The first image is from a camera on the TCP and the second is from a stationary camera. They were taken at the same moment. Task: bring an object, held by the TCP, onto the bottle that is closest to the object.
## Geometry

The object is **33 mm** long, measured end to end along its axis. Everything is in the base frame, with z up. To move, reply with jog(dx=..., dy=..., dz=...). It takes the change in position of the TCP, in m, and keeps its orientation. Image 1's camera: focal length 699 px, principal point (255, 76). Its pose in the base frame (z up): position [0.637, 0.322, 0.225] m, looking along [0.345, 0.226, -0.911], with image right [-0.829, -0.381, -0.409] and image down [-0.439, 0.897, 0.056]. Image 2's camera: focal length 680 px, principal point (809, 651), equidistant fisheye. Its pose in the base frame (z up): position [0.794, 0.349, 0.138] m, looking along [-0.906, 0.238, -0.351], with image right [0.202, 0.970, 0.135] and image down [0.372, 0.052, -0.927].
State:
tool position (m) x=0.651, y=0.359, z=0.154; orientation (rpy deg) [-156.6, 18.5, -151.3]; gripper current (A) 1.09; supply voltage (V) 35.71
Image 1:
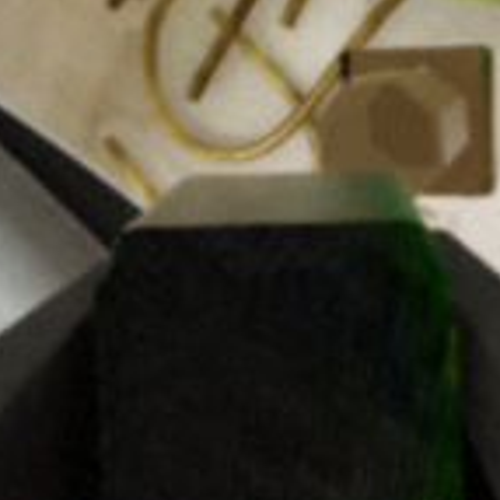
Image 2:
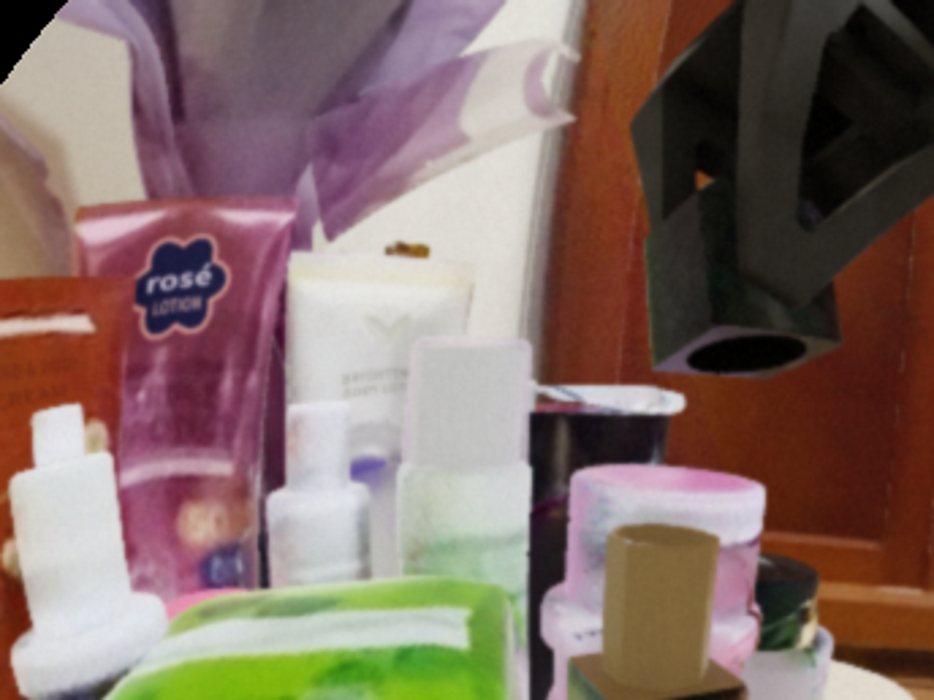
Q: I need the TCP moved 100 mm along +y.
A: jog(dx=0.000, dy=0.100, dz=0.000)
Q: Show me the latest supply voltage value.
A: 35.71 V
